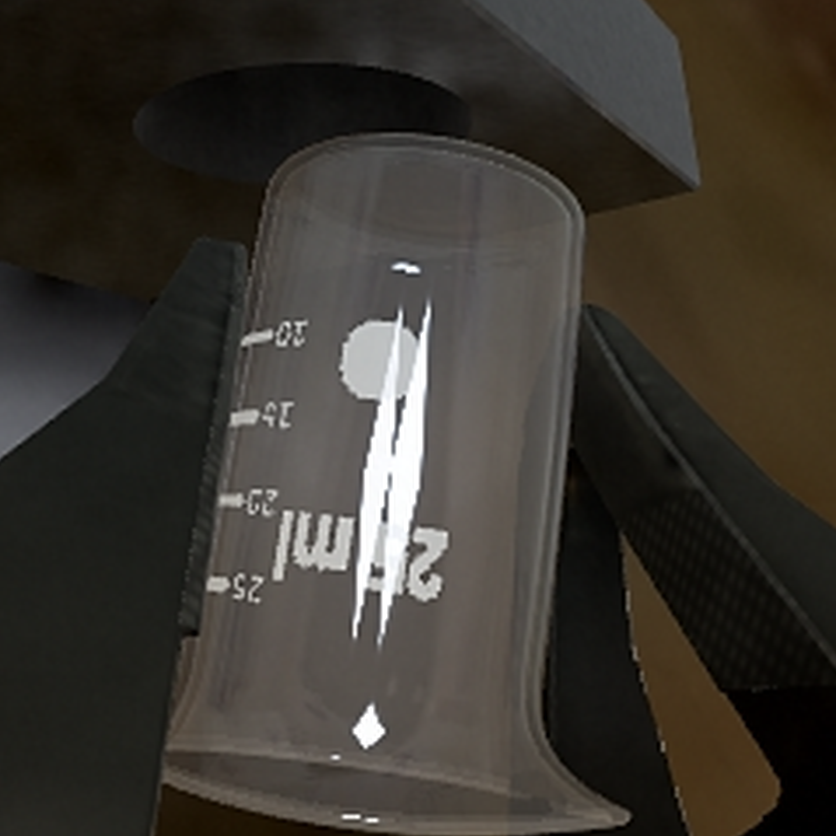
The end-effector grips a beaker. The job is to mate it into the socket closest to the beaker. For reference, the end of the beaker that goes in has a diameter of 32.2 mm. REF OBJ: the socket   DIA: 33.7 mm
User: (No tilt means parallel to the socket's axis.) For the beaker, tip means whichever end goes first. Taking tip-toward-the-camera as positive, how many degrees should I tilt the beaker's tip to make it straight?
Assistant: 5 degrees
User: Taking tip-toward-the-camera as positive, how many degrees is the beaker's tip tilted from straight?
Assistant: -5 degrees
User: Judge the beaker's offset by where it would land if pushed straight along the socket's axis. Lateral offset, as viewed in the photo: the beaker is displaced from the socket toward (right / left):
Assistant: Right
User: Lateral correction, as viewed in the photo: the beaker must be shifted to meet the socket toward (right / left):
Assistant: Left
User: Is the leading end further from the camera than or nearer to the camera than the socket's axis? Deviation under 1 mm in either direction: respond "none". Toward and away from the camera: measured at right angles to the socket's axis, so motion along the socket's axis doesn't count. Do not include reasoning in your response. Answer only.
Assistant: Further
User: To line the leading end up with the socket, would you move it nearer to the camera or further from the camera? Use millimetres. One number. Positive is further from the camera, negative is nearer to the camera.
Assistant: -4
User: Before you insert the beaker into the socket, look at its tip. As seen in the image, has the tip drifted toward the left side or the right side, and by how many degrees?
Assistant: The right side, 11 degrees
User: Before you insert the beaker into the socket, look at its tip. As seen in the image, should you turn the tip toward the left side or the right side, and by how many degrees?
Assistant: The left side, 11 degrees
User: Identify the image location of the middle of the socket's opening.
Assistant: x=303, y=132
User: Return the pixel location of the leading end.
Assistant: x=429, y=190
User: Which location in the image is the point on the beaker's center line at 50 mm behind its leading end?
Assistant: x=358, y=693
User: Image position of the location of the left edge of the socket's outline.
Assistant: x=136, y=138
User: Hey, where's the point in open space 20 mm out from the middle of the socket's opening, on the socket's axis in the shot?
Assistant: x=308, y=330
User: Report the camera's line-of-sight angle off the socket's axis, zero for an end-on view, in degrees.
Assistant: 69°
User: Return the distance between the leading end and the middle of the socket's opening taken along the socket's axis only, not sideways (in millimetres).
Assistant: 5 mm
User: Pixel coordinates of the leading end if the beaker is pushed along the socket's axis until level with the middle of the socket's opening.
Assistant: x=426, y=142
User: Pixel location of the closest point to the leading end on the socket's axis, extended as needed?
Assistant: x=304, y=182
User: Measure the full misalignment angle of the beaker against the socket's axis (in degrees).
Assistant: 12°
